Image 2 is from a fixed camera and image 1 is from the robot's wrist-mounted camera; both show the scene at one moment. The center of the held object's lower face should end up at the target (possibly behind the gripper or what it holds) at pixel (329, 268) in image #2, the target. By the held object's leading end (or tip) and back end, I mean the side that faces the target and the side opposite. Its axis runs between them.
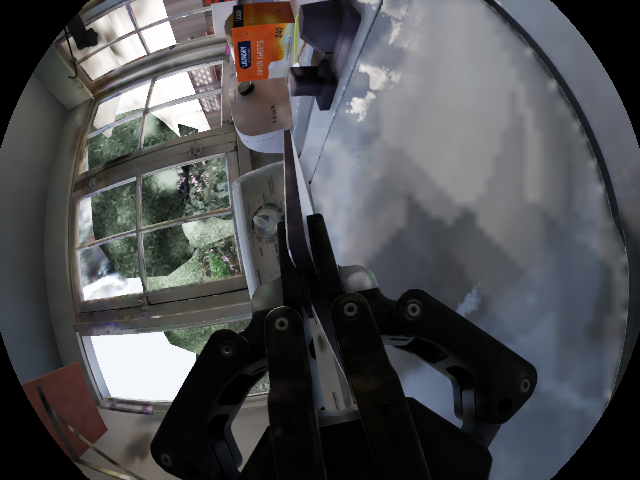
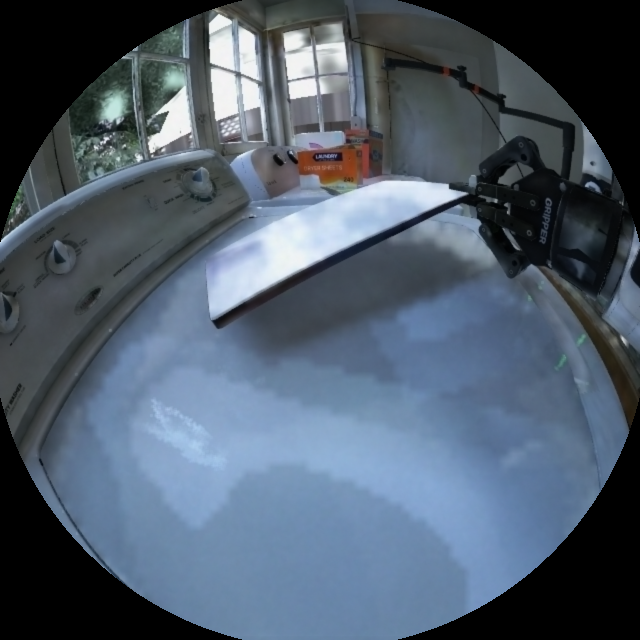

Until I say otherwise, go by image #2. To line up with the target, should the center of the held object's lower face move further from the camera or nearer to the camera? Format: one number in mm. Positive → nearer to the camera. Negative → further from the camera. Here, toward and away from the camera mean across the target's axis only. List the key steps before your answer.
Image #2: leading end at (342, 217), target at (329, 268)
Image #1: leading end at (331, 290), target at (370, 313)
Let g be the gap along the axis, d the offset away from image #2's camera, and s the offset to the right in image #2
s ≈ 14.1 mm
In image #2 it looks 48.6 mm out along the axis: 0.88 g + 0.48 d - 0.02 s = 48.6
In image #1 it looks -32.0 mm across the axis (down is positive): -1.0 d + 0.09 s = -32.0
Solving: g = 37.4 mm, d = 33.3 mm
=> +33.3

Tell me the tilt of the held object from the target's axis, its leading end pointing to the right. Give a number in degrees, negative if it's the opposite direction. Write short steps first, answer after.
Leading end at (342, 217)
10 mm back along its center line: (339, 208)
If it were straight, that would be at (342, 208)
The difference has a component of 2.4 px to the left
At about 1.06 px/mm, that's 2.4 / 1.06 = 2.3 mm
Its back end leans asin(2.3 / 10) = 13° that way, so its leading end points to the right
=> +13

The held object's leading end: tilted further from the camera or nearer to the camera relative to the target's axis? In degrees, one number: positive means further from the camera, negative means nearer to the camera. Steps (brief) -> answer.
If it were straight, the held object would be seen about 74° from end-on
It's seen about 75° from end-on
Its back end leans 75 - 74 = 1° further from the camera, so its leading end points nearer to the camera
=> -1
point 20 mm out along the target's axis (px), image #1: (352, 318)
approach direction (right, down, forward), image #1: [0.96, -0.18, 0.20]
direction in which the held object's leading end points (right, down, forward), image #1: [0.97, -0.24, -0.02]
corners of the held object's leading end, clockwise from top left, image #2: (207, 264), (386, 184), (483, 194), (216, 335)
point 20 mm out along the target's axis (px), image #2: (328, 248)
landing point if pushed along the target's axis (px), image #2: (343, 252)
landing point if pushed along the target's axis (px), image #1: (366, 281)

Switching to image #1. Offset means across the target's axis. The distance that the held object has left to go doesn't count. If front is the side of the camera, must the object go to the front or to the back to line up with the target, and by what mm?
To the back, 14.6 mm.
